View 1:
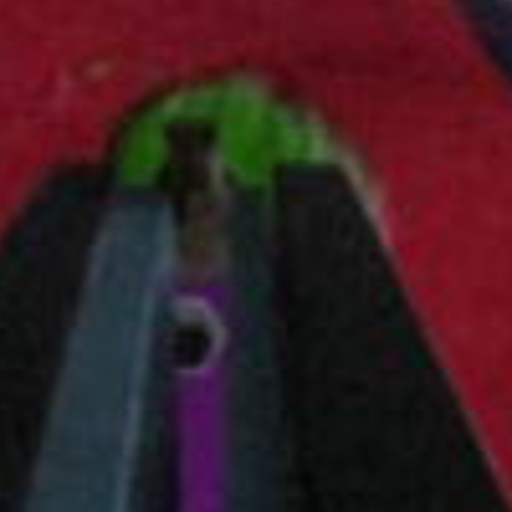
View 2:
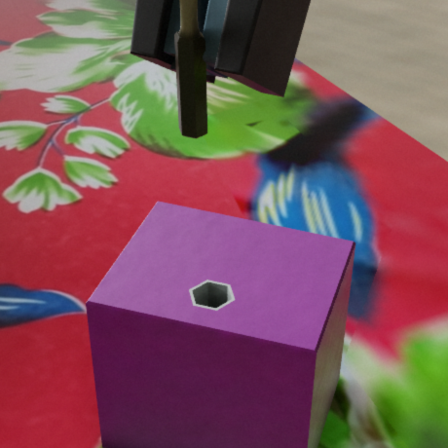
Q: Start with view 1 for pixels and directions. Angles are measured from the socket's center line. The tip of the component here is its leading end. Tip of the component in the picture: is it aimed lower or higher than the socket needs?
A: lower

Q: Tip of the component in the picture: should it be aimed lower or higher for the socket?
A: higher

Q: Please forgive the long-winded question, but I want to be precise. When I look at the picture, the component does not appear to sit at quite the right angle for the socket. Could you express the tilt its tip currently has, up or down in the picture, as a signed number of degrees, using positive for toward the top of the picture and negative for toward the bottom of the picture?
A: -4°

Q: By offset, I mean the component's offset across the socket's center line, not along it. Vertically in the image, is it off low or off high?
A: High

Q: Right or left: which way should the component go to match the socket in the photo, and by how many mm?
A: Left, 3 mm

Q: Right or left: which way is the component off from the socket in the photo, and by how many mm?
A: Right, 3 mm
